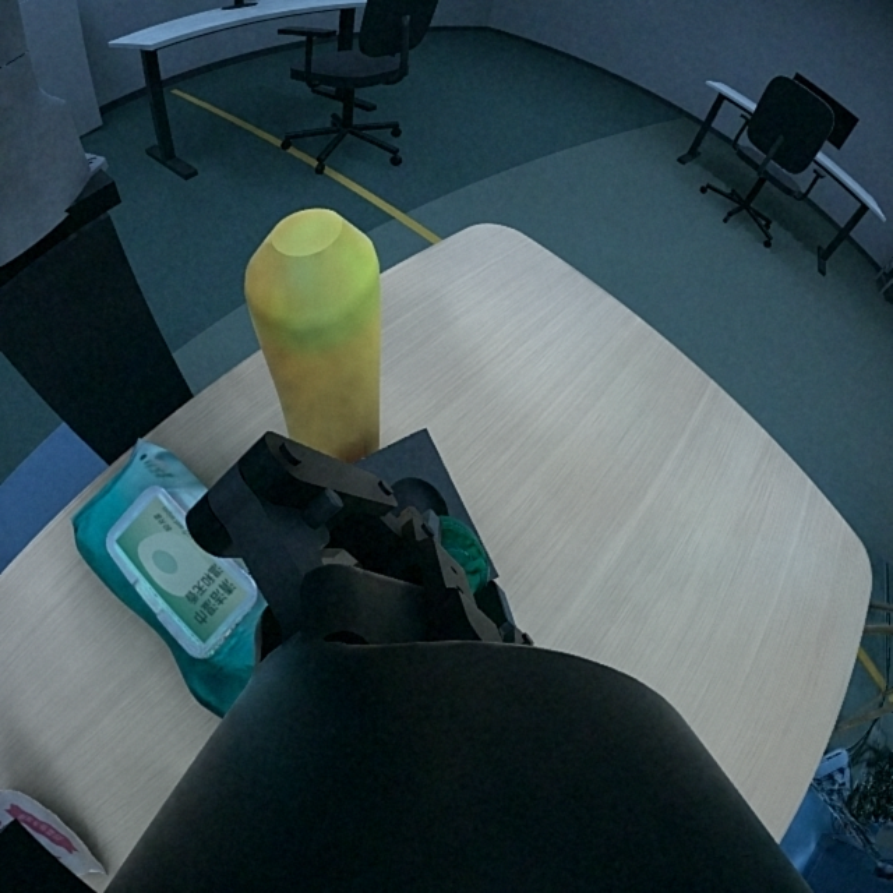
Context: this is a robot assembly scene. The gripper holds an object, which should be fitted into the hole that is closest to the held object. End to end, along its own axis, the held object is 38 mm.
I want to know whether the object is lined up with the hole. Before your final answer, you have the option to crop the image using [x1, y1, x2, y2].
[340, 430, 540, 630]
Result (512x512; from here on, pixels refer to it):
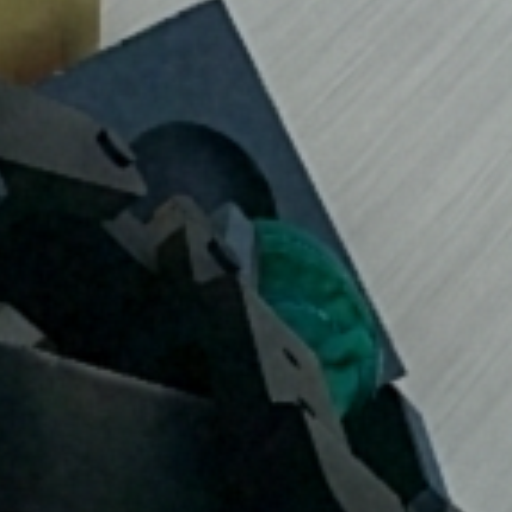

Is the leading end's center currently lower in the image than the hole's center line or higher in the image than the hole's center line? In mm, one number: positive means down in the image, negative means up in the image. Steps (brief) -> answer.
Leading end at (275, 316), hole at (193, 215)
Gap along the axis ≈ 33.5 mm
Pushed straight in, it lands at (250, 276)
Its miss has a component of 62.2 px down in the image
Scale that way ≈ 4.92 px/mm
Offset = 62.2 / 4.92 = 12.6 mm
Answer: 12.6

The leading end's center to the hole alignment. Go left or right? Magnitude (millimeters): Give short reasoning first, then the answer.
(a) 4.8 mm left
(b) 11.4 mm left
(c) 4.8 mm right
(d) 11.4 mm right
Leading end at (275, 316), hole at (193, 215)
Gap along the axis ≈ 33.5 mm
Pushed straight in, it lands at (250, 276)
Its miss has a component of 57.5 px right
Scale that way ≈ 5.05 px/mm
Offset = 57.5 / 5.05 = 11.4 mm
Answer: b
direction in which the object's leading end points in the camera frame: [-0.07, 0.02, 1.00]
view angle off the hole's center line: 10 deg
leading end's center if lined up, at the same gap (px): (208, 246)
